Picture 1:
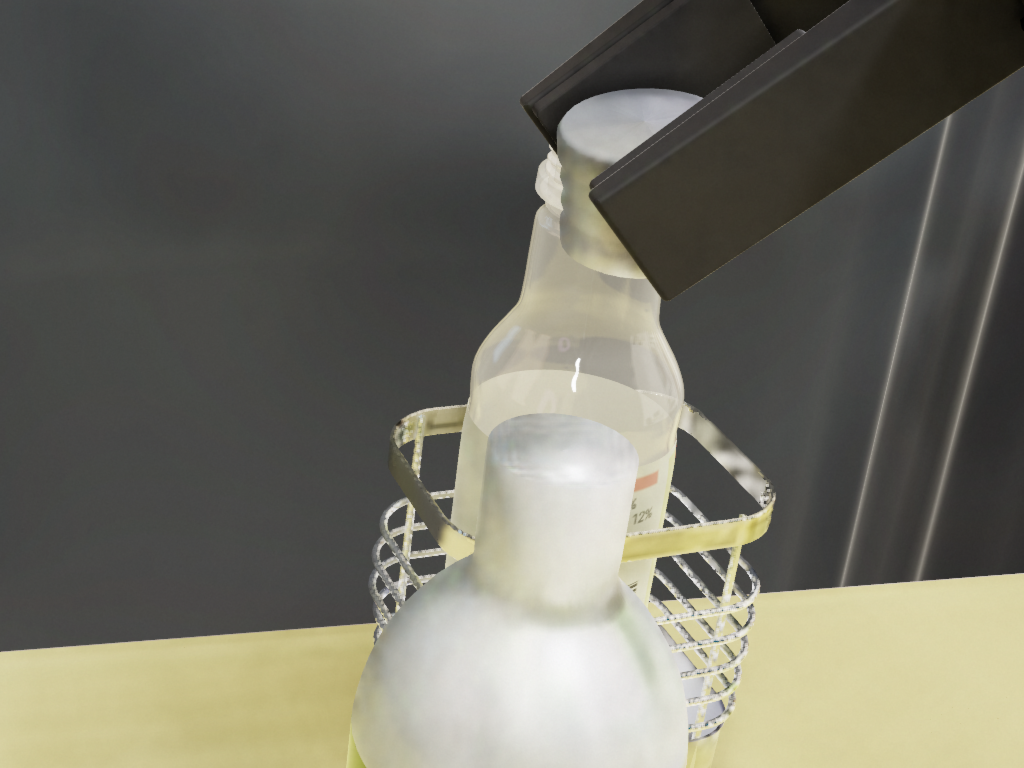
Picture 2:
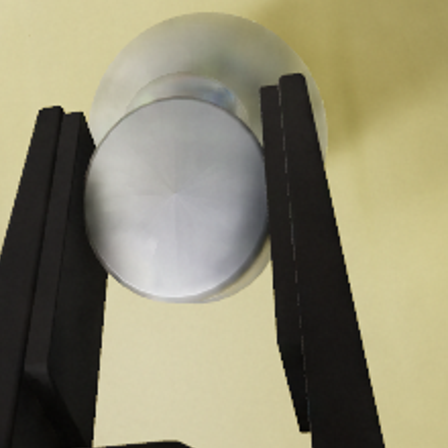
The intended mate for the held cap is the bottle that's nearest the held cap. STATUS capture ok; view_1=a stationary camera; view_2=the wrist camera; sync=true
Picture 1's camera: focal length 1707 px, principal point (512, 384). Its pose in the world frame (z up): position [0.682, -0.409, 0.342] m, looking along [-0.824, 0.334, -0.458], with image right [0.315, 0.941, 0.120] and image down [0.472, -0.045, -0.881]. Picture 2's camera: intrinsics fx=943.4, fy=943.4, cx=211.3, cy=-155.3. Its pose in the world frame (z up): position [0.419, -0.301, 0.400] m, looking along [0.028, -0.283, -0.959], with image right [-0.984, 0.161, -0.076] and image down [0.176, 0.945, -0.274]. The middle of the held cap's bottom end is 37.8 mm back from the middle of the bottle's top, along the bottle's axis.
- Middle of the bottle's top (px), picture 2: (182, 138)
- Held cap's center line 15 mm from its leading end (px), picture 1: (644, 161)
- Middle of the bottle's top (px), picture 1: (563, 450)
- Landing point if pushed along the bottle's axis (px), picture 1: (612, 432)
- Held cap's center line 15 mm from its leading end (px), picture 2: (183, 198)

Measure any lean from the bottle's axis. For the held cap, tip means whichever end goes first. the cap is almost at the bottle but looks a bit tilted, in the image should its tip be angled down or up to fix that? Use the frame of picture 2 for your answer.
its tip should be angled up.

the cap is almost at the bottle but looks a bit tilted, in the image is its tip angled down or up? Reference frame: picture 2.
its tip is angled down.
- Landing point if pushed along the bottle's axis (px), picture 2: (215, 190)

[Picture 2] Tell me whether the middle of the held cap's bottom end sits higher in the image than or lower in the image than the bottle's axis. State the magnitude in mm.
Lower, 10.4 mm
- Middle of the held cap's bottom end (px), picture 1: (644, 241)

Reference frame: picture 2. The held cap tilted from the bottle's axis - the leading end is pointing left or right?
Right

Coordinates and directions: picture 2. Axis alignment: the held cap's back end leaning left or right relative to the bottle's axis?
Left
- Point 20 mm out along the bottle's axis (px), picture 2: (171, 140)
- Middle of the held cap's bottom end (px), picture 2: (199, 208)
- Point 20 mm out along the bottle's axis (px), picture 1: (578, 349)
